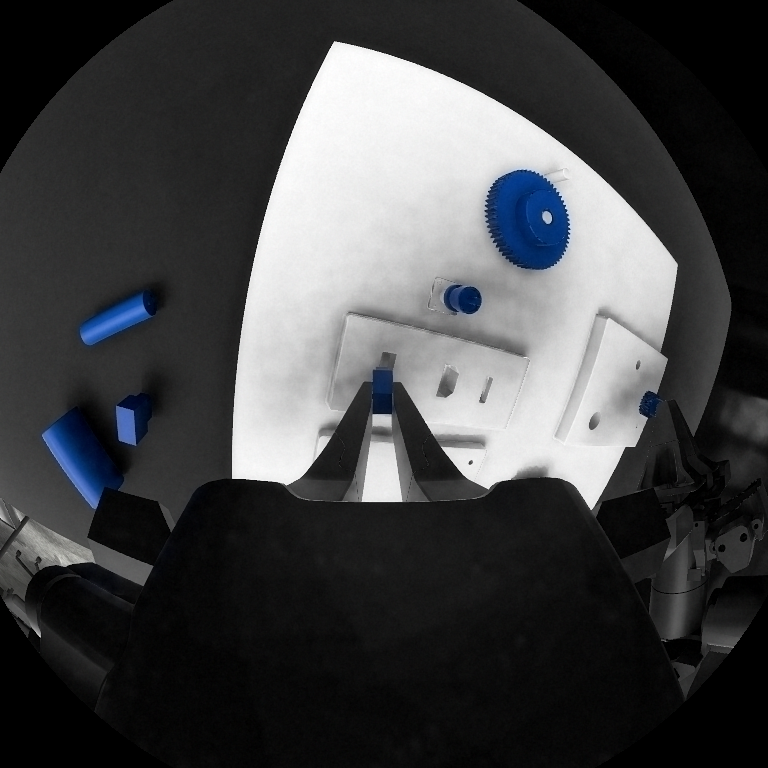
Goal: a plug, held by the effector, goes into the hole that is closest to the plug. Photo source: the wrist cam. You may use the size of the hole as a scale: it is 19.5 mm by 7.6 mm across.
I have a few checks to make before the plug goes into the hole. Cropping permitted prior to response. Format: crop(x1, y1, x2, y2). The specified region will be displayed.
crop(330, 330, 450, 450)
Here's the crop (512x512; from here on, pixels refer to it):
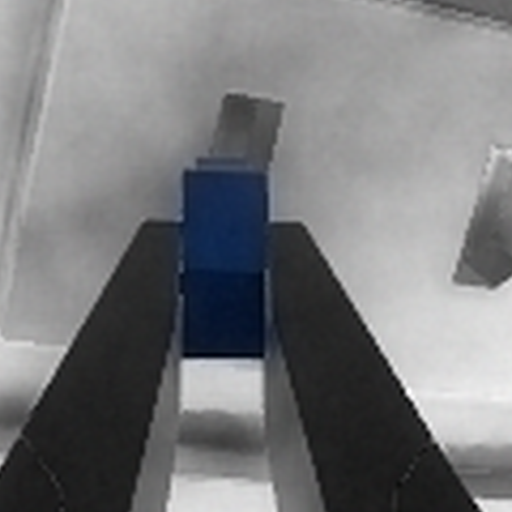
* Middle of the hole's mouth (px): (236, 175)
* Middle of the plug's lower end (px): (220, 231)
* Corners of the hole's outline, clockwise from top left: (226, 91), (286, 103), (246, 256), (187, 246)
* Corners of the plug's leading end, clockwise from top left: (195, 157), (250, 158), (244, 303), (191, 301)
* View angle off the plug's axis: 19°
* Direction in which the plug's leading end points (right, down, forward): [-0.02, -0.32, 0.95]
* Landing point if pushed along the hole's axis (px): (217, 227)
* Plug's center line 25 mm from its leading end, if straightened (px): (279, 311)
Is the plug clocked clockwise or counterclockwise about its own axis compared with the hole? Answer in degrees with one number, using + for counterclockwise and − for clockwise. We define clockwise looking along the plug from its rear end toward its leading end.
+12
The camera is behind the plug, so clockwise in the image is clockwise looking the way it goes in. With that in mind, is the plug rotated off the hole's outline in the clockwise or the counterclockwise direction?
It's rotated off in the counterclockwise direction.
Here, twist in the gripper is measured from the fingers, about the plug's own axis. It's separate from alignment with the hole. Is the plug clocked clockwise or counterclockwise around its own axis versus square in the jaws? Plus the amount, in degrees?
Clockwise, 1°
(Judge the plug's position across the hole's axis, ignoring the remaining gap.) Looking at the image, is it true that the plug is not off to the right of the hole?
Yes
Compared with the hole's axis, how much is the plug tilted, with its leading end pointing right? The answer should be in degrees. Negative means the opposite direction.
+13
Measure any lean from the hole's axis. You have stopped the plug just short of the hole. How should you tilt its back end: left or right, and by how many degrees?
Right, 13°
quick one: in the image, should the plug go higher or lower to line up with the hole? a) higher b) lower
a
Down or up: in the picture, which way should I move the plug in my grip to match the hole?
up
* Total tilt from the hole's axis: 13°
